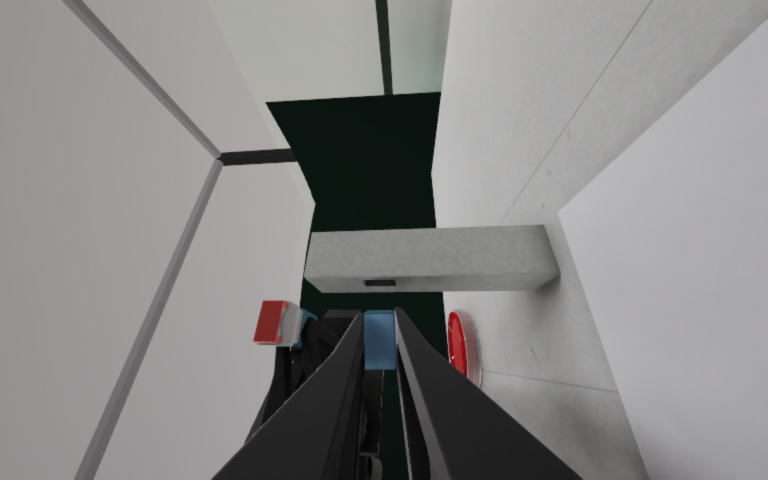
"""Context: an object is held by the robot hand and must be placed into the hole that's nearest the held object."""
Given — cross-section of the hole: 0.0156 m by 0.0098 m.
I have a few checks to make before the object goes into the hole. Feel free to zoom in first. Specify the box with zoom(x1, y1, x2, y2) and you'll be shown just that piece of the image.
zoom(310, 260, 460, 410)
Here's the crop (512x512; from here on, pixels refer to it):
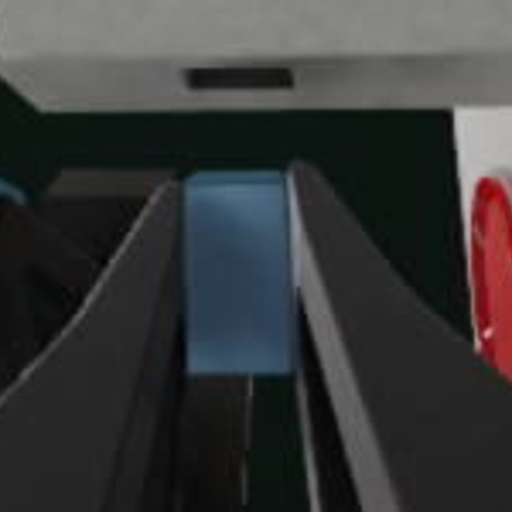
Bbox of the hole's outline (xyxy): [177, 66, 294, 90]
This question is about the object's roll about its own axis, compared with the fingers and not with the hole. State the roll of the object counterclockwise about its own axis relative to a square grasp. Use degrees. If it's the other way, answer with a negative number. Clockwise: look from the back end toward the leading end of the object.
6
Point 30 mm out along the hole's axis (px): [231, 313]
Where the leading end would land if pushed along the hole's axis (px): [238, 78]
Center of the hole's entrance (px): [237, 79]
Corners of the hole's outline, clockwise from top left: [177, 68], [291, 66], [294, 88], [188, 90]
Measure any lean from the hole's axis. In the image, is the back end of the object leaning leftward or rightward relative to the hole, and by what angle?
Rightward, 3°
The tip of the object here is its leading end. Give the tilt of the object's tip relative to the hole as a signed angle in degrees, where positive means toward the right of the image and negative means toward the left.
-3°
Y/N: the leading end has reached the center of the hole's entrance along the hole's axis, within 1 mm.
No
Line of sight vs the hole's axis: 72°
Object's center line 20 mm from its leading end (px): [239, 336]
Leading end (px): [235, 174]
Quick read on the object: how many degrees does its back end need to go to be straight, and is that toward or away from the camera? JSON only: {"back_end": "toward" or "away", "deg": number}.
{"back_end": "toward", "deg": 17}
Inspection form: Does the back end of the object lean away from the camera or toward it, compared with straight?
The back end leans 17° away from the camera.
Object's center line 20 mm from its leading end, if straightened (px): [231, 342]
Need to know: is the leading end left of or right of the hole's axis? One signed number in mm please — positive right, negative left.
0
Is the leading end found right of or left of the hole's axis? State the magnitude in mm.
0 mm
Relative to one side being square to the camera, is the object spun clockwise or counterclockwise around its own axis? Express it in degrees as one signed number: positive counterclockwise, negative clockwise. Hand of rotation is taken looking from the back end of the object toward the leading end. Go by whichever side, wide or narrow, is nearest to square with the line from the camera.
6
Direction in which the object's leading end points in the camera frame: [-0.03, -0.98, 0.20]
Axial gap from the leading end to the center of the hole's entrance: 13 mm
